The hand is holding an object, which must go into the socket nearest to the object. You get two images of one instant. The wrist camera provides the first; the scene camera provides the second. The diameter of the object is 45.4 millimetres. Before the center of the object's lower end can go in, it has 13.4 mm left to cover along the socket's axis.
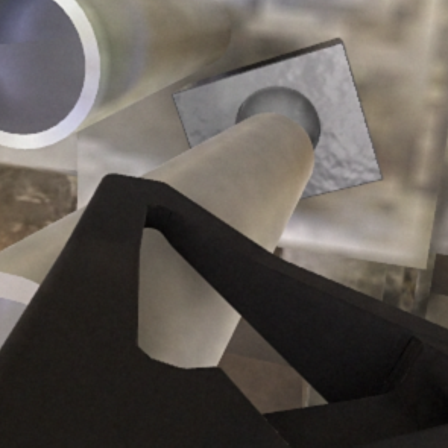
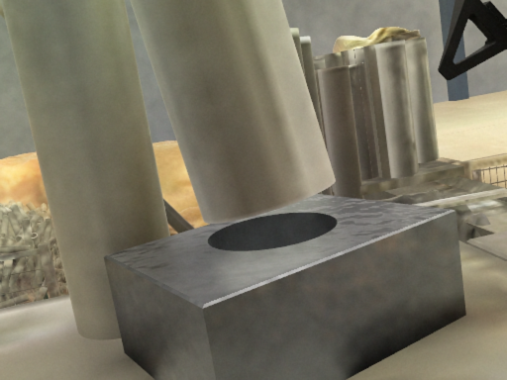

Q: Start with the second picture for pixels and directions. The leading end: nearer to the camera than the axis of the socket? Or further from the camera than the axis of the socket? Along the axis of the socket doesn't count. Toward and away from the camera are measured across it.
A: nearer

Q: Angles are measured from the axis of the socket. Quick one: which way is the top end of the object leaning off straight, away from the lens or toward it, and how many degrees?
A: Away from the lens, 3°

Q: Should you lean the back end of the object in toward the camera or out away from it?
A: toward

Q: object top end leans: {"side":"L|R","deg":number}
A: {"side":"L","deg":8}
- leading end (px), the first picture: (270, 156)
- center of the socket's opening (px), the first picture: (277, 128)
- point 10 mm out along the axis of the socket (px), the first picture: (275, 133)
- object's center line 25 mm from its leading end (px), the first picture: (257, 169)
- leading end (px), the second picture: (269, 199)
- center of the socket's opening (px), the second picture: (271, 229)
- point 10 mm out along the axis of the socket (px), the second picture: (267, 202)
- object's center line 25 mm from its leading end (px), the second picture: (246, 127)
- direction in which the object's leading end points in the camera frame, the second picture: [0.30, 0.95, 0.12]
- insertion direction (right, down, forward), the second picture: [0.16, 0.97, 0.18]
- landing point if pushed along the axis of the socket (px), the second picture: (275, 238)
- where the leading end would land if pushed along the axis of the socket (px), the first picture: (272, 148)

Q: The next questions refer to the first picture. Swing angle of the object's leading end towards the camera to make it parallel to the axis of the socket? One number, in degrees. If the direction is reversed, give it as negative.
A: +3
